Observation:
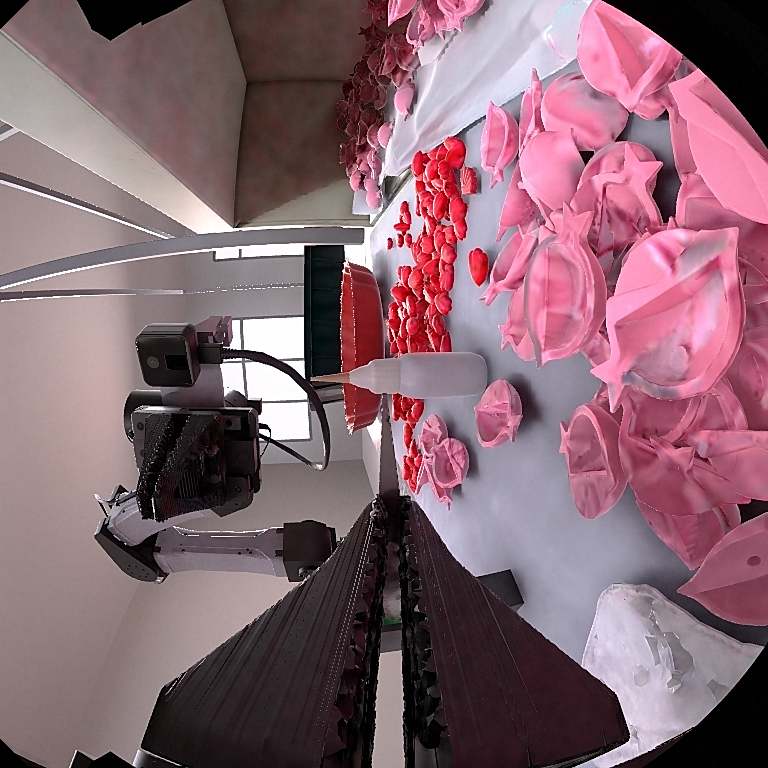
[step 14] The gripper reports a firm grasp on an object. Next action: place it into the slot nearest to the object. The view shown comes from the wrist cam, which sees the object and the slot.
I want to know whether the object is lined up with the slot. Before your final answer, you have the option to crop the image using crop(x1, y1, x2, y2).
crop(350, 570, 450, 670)
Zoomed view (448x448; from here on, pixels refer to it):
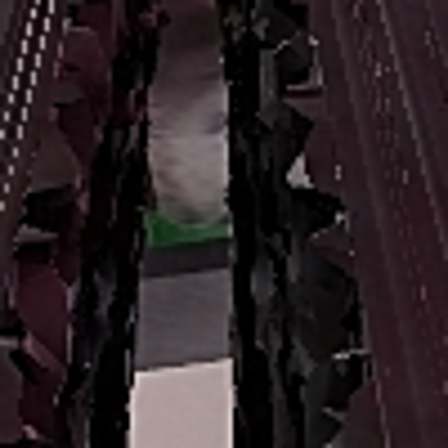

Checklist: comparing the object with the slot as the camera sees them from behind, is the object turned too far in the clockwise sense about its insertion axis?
Yes

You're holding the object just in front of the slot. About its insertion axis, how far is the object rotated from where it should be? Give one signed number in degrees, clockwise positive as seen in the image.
+9°

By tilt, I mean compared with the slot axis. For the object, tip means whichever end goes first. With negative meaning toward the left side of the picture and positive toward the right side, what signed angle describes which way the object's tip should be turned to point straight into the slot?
-7°

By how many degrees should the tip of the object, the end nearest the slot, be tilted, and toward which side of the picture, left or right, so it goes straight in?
7° to the left

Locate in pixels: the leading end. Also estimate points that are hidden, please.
[204, 218]

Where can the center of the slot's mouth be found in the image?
[203, 223]

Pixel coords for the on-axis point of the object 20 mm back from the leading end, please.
[200, 140]

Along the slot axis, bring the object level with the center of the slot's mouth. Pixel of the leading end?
[202, 223]

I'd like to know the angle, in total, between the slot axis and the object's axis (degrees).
7
